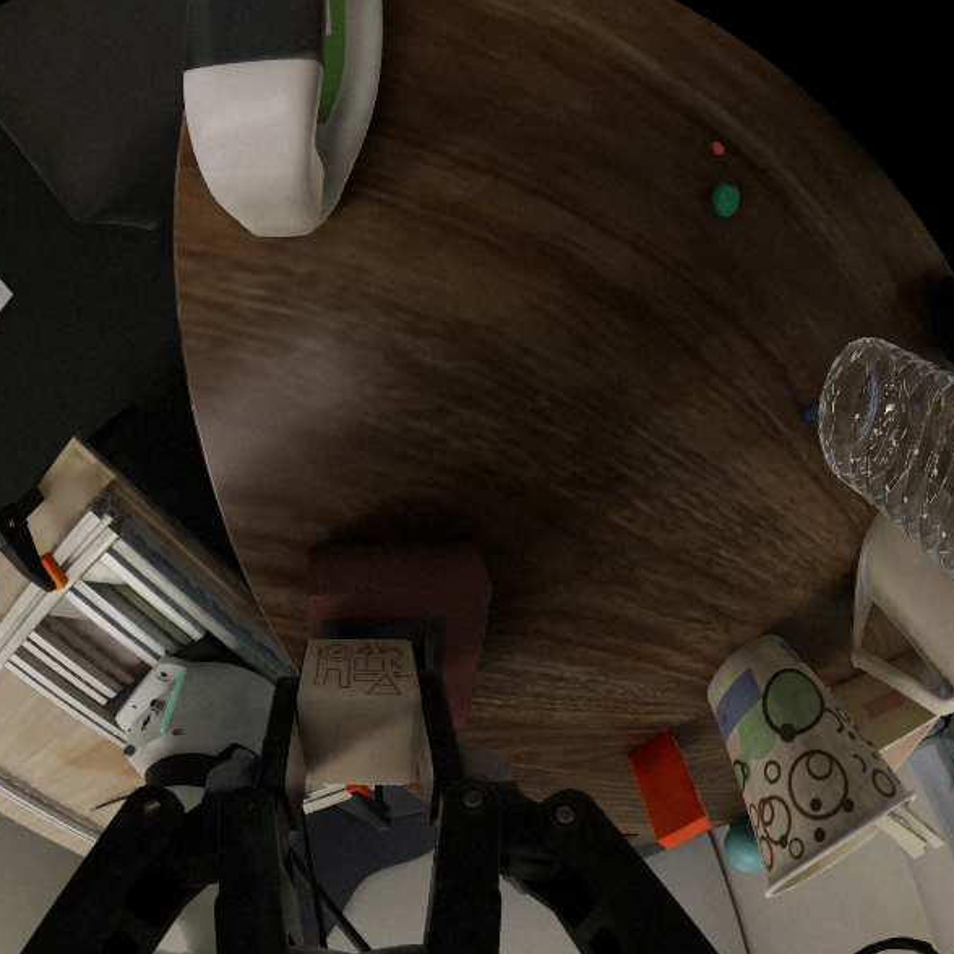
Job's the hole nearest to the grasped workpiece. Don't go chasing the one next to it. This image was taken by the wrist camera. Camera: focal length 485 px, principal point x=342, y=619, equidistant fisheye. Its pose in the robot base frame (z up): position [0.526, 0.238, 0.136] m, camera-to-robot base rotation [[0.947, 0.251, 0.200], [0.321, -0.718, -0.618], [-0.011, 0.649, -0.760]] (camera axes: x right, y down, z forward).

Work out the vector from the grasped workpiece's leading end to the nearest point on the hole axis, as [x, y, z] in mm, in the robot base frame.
[8.5, 1.0, 0.0]
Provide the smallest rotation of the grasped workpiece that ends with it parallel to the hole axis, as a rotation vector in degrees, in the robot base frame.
[14, 6, 0]
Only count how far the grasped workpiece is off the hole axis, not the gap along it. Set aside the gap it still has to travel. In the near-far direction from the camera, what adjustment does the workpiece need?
Move it farther from the camera.
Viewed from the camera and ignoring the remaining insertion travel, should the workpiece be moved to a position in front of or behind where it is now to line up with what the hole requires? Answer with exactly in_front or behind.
behind
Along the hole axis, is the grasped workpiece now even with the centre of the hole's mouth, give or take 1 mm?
No
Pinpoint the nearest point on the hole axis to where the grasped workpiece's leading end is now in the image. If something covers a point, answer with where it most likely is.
x=386, y=684
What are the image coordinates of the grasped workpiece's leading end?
x=359, y=680
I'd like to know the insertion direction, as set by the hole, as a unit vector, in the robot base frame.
[0.00, 0.00, -1.00]
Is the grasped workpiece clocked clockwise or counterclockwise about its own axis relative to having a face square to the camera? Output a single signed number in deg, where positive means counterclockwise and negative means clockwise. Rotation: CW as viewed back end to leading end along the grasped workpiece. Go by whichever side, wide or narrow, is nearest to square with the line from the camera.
1
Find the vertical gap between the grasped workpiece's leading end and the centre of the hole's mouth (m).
0.010
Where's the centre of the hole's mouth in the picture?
x=384, y=661
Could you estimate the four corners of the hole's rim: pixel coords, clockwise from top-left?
x=332, y=626, x=436, y=622, x=429, y=691, x=338, y=695
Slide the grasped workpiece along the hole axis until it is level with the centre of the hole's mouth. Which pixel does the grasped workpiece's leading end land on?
x=358, y=657
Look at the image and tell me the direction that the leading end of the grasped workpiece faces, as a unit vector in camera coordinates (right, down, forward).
[0.03, -0.44, 0.90]
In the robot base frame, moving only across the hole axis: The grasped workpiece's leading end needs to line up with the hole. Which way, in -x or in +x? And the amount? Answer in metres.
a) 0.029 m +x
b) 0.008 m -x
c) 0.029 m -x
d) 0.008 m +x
d
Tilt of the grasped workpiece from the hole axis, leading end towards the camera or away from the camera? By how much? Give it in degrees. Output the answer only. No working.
15° away
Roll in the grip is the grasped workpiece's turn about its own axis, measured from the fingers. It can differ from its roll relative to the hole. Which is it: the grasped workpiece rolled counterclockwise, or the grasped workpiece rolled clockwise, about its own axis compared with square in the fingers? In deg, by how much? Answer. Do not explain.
2° clockwise
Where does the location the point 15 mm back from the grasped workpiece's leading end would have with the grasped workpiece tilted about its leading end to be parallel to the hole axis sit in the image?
x=360, y=719
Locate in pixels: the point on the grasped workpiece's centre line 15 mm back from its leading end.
x=359, y=709
